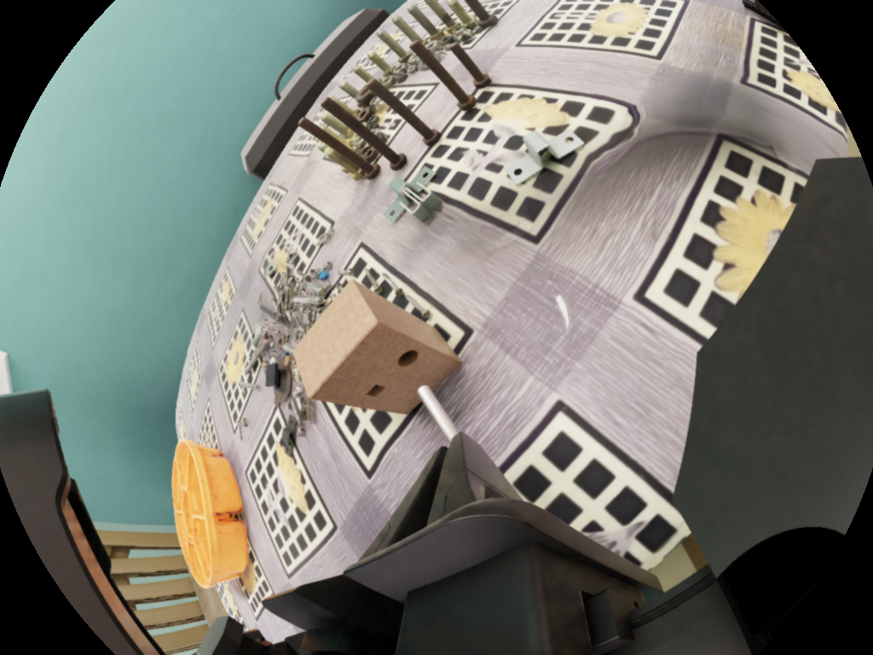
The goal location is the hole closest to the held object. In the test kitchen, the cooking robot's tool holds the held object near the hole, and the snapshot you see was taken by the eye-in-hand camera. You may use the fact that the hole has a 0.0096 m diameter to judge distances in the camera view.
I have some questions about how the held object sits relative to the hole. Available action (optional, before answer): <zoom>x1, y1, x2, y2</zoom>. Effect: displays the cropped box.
<zoom>350, 320, 480, 450</zoom>
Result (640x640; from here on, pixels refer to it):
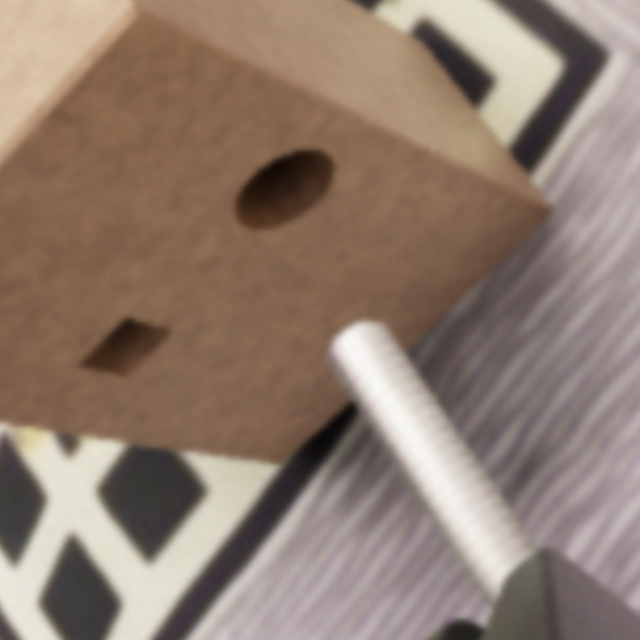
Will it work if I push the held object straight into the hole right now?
No. Swing the held object's tail end 5° toward the camera, pivoting on its leading end. Shift the held object 2.1 mm right. Then push it straight in.
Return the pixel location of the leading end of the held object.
(351, 336)
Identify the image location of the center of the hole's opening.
(285, 190)
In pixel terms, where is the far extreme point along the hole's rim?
(301, 215)
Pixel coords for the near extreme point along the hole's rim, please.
(268, 163)
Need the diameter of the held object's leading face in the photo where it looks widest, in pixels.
67
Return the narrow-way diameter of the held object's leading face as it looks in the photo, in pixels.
25
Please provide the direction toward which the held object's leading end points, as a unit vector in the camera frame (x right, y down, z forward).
[-0.53, -0.70, 0.49]
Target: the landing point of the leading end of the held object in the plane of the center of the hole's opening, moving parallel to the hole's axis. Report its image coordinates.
(265, 204)
